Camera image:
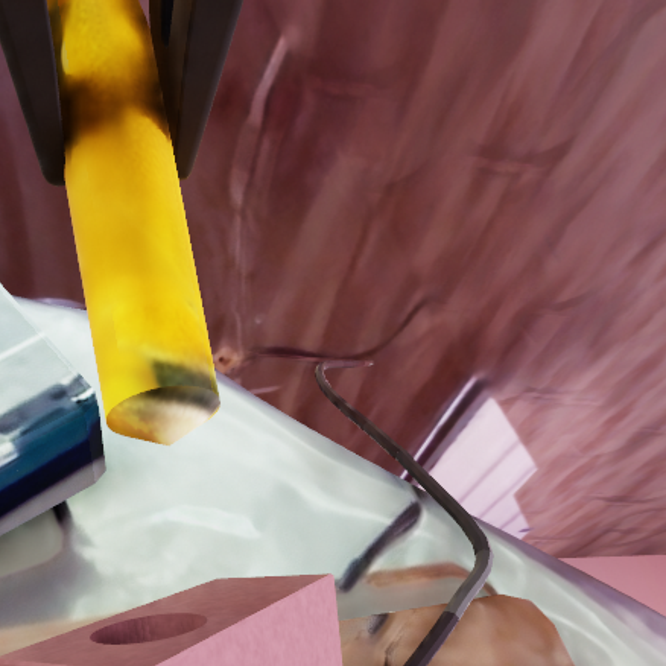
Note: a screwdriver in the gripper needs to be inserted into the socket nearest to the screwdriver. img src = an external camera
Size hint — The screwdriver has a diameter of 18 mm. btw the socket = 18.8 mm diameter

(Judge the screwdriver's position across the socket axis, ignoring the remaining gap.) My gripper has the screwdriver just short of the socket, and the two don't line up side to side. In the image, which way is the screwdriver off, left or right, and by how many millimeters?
Right, 7.2 mm
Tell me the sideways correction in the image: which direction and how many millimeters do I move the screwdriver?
Left, 7.2 mm
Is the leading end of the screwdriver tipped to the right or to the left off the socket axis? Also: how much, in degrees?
Right, 2°
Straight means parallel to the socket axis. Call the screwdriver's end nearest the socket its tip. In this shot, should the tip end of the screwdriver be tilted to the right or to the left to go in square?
It should be tilted to the left.
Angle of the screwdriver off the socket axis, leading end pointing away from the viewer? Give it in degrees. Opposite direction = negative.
-13
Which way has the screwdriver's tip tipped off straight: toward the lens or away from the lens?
Toward the lens, by 13°.
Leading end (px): (169, 446)
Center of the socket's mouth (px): (148, 627)
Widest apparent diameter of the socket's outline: 119 px
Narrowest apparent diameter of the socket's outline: 25 px
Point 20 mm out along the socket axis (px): (129, 501)
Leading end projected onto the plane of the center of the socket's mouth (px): (193, 619)
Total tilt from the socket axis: 13°
